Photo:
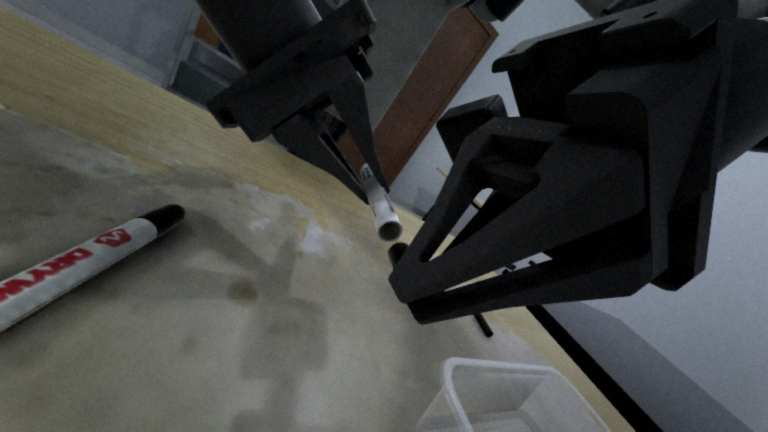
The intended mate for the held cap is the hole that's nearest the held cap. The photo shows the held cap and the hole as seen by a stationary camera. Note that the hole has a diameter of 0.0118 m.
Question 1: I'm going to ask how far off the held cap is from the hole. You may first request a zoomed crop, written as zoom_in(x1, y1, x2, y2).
zoom_in(340, 200, 440, 300)
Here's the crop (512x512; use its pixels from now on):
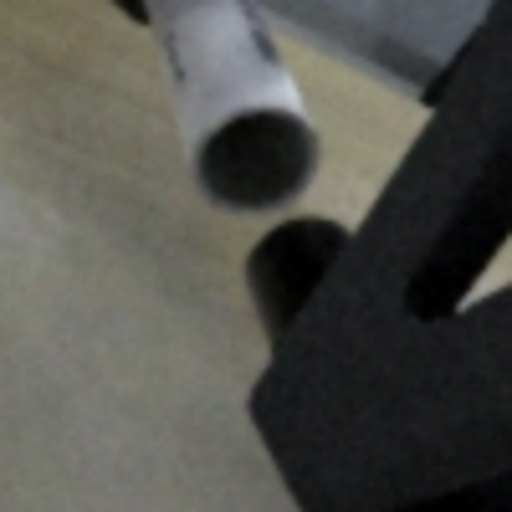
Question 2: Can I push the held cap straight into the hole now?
No. Tilt the held cap's rear end 3° to the left, pivoting on its leading end. Shift the held cap 0.7 mm to the left and 1.9 mm nearer to the camera. Then guide it straight in.
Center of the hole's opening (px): (256, 162)
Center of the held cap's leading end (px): (301, 265)
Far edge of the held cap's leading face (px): (317, 309)
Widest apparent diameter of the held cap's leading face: 121 px
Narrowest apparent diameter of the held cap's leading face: 96 px
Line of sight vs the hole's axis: 34°
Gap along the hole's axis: 16.4 mm
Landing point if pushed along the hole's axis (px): (267, 174)
